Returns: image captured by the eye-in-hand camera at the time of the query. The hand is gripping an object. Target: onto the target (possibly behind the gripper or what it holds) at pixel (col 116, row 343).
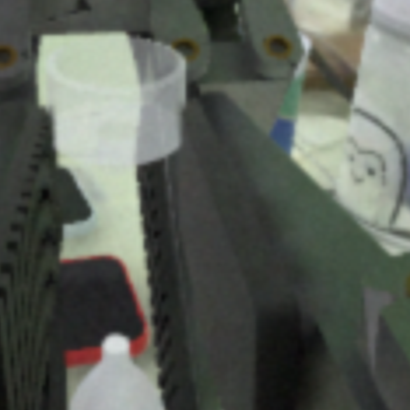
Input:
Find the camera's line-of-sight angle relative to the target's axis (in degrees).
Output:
46
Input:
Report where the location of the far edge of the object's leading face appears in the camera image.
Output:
(116, 157)
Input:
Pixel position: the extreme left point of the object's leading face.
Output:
(98, 166)
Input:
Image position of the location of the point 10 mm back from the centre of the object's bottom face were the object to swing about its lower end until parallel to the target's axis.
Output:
(116, 105)
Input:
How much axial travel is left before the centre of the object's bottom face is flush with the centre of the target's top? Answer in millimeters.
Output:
35 mm
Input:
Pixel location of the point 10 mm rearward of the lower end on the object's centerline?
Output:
(116, 106)
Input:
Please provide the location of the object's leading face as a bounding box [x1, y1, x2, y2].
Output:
[98, 157, 134, 176]
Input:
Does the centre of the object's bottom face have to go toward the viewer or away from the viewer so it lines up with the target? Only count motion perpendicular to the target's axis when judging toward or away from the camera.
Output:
Toward
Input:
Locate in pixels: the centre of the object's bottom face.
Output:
(116, 166)
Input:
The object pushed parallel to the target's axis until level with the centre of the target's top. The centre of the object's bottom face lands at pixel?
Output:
(116, 337)
